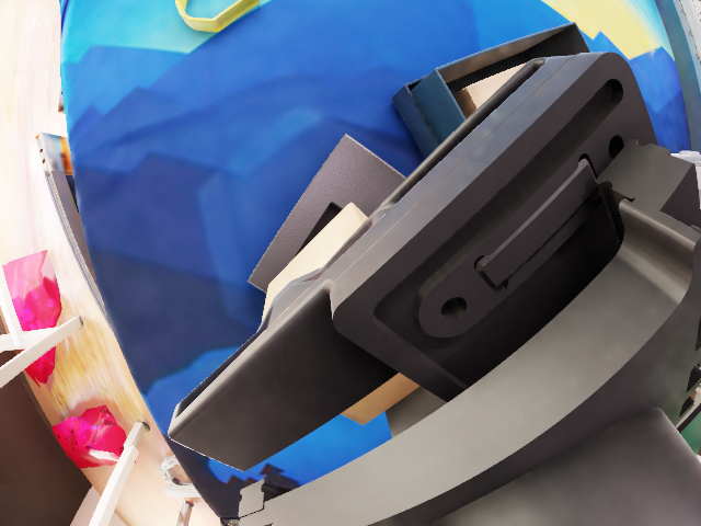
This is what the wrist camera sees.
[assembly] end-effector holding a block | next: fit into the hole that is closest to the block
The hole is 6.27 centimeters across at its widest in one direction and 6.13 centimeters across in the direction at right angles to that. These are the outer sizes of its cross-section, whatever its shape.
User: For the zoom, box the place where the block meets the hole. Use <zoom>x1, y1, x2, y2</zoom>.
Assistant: <zoom>190, 130, 470, 410</zoom>
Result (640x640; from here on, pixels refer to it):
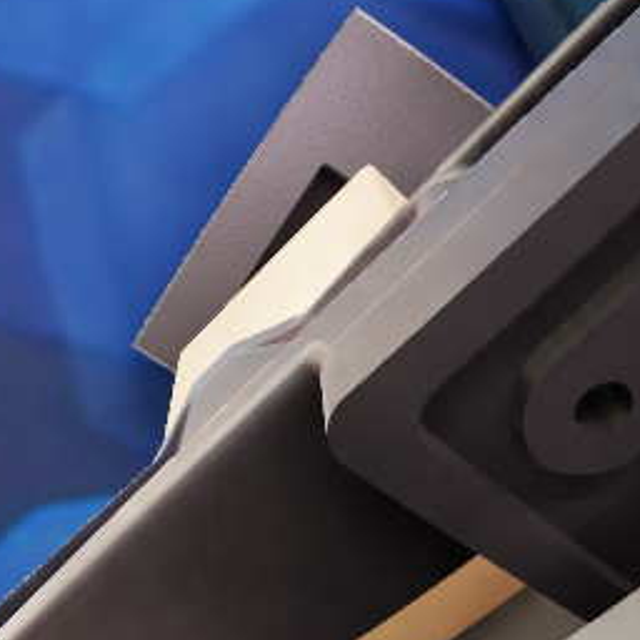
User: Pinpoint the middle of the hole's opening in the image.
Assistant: (351, 312)
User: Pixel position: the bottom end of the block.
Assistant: (363, 343)
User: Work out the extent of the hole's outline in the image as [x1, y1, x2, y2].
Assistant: [203, 161, 494, 450]
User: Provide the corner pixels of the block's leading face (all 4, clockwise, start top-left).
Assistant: (368, 161), (540, 332), (360, 487), (178, 353)
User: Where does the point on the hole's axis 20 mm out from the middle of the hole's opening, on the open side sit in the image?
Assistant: (361, 328)
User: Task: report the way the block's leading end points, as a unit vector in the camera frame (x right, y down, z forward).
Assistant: [-0.12, -0.43, 0.89]
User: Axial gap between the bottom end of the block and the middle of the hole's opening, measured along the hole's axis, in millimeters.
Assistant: Unclear from nearly end-on: roughly 41 to 64 mm. A look from the side would help.
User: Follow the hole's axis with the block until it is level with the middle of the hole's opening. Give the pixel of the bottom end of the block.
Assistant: (339, 302)
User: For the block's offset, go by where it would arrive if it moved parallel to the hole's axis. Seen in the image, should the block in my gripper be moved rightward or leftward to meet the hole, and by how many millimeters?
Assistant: Rightward, 3.3 mm
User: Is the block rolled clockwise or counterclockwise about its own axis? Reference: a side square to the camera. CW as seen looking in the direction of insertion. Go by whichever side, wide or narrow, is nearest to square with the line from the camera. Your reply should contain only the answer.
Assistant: counterclockwise
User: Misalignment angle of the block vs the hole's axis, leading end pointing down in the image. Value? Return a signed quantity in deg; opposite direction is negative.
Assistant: -14
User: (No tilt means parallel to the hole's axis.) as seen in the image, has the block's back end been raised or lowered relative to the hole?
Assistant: it's been lowered.
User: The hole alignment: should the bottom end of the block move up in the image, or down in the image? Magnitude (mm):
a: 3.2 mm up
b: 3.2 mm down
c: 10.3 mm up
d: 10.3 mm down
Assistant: b
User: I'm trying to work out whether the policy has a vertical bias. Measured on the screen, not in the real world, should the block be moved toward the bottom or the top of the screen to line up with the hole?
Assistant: Bottom
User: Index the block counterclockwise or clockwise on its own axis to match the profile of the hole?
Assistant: counterclockwise
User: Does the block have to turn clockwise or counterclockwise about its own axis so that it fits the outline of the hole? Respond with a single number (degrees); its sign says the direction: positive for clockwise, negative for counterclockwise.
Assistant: -9
